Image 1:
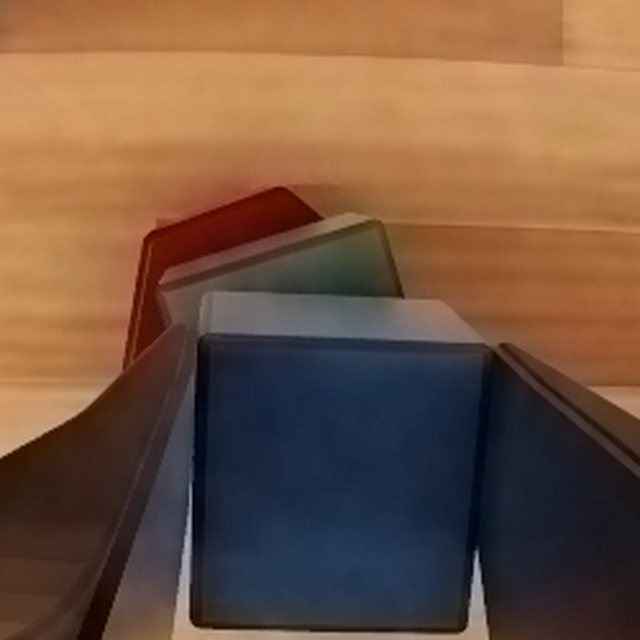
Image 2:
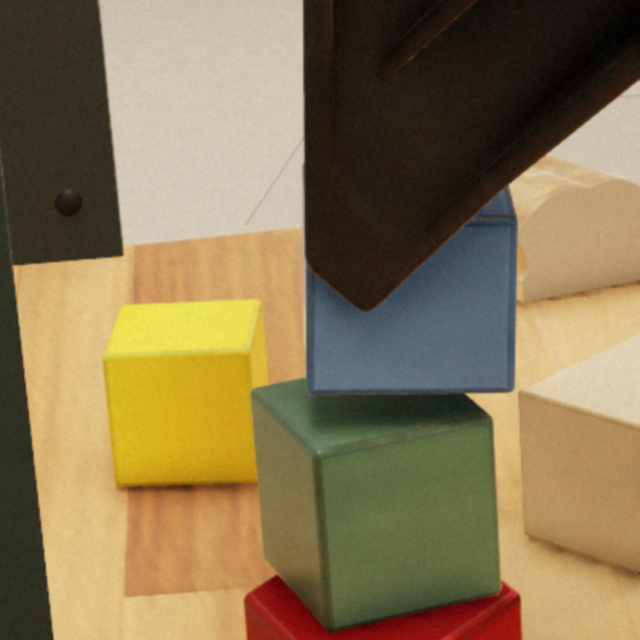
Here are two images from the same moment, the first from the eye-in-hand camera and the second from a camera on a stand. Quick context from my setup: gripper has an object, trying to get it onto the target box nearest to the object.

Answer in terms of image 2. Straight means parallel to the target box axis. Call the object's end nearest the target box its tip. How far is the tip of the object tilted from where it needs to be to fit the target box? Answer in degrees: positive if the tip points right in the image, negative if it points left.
-4°
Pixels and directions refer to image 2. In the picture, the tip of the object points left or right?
left
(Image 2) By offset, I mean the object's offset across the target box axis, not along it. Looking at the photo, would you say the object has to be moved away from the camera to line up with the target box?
No
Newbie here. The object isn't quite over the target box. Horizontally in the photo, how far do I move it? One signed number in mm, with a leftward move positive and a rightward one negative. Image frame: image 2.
+6 mm
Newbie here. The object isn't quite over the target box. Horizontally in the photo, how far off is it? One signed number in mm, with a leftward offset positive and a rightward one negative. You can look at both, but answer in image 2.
-6 mm
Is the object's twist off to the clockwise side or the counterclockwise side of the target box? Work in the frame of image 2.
clockwise
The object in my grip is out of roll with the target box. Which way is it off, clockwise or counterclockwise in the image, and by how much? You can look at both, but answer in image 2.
Clockwise, by 19°.
